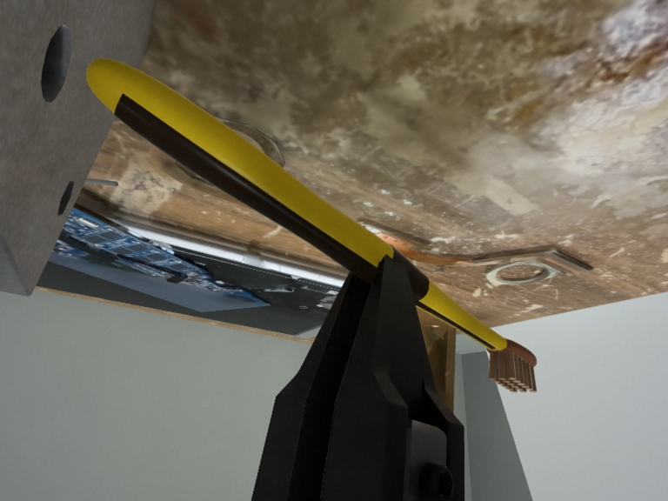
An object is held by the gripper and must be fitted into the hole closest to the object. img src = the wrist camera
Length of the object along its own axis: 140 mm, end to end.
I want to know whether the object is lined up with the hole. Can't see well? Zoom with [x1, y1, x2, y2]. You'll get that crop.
[0, 0, 380, 380]
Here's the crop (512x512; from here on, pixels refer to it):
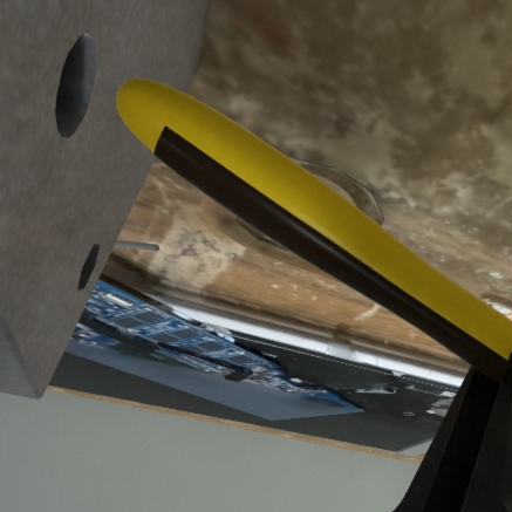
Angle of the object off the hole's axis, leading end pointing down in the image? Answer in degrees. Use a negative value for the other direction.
-11
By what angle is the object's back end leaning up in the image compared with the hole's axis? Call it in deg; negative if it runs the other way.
-11
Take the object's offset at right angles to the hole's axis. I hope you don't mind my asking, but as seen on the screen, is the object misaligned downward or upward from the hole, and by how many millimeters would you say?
Upward, 2 mm
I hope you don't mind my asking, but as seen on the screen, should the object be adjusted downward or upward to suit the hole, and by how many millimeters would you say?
Downward, 2 mm
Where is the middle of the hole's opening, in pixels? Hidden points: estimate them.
x=77, y=88
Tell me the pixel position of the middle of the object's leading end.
x=121, y=91
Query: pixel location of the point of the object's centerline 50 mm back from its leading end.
x=444, y=310
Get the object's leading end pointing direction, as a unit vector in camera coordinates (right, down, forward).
[-0.74, -0.48, -0.47]
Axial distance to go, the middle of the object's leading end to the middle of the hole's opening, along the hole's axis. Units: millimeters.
3 mm
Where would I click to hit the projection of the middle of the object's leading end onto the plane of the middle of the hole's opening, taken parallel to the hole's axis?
x=88, y=76
